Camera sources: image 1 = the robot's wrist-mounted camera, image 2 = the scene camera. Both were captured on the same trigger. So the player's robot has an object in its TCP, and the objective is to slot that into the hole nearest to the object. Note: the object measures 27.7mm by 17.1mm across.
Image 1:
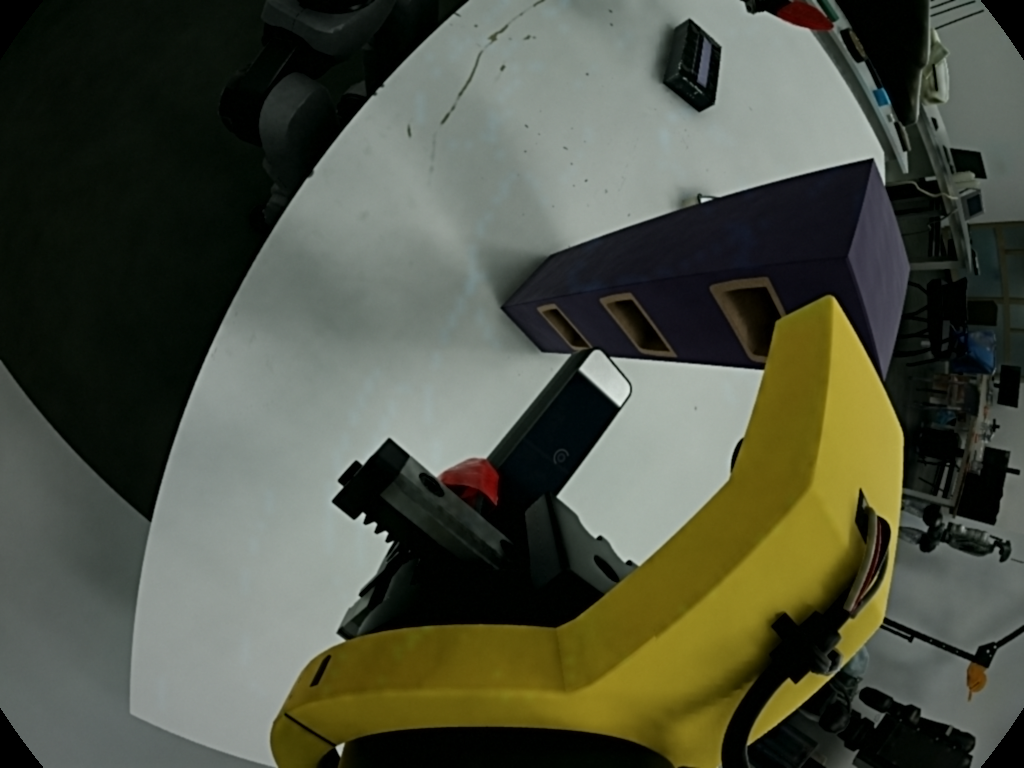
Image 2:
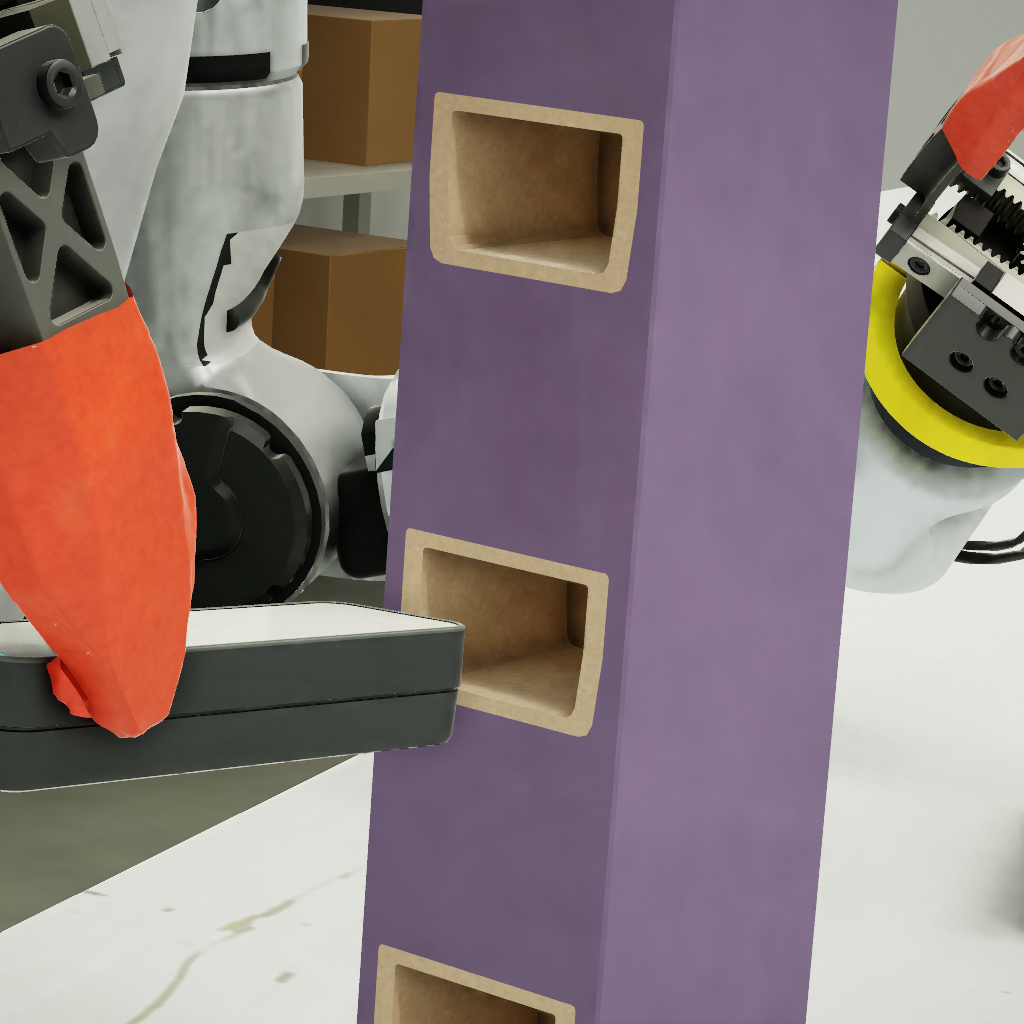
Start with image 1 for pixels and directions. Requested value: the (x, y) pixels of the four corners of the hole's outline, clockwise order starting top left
(603, 302), (631, 299), (670, 351), (641, 350)
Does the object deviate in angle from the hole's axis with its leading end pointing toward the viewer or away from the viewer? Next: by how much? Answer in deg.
5.2° away
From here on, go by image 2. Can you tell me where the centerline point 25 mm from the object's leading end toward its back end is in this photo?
(282, 680)
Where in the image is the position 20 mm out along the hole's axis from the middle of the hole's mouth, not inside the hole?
(413, 652)
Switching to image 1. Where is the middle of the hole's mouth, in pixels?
(637, 326)
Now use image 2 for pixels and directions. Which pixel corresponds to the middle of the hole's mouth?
(499, 632)
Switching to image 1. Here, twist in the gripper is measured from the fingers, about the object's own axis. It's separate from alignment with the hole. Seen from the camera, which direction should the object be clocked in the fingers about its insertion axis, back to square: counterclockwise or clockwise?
counterclockwise
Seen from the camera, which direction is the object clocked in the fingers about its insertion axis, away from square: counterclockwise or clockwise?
clockwise
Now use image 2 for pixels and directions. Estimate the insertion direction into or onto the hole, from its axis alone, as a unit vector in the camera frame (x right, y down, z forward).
[0.61, -0.12, 0.78]
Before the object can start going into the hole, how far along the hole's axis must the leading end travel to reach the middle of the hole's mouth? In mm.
23.7 mm
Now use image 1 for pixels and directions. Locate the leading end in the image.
(605, 366)
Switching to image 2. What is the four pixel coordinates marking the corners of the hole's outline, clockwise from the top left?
(423, 546), (588, 585), (578, 721), (414, 678)
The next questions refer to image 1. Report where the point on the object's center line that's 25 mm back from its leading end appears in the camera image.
(572, 410)
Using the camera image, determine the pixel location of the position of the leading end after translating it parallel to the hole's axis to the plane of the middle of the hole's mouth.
(635, 328)
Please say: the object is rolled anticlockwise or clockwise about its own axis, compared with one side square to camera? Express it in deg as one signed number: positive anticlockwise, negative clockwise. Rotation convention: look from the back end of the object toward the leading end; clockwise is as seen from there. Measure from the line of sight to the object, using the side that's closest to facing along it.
-26.1
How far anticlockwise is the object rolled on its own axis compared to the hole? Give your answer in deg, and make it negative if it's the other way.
3.6
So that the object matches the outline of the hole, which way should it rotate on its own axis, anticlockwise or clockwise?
Clockwise
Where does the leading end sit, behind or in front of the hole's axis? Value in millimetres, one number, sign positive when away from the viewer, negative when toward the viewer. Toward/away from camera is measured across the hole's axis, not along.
2.1
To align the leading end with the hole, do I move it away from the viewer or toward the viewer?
Toward
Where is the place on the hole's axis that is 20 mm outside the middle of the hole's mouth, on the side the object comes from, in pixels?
(611, 359)
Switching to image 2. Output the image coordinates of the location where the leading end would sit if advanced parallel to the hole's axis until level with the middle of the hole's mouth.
(503, 646)
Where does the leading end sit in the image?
(401, 670)
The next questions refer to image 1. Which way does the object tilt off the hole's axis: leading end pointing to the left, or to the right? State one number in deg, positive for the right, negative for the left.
-1.1
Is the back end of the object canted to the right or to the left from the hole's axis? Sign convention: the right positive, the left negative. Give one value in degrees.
1.1
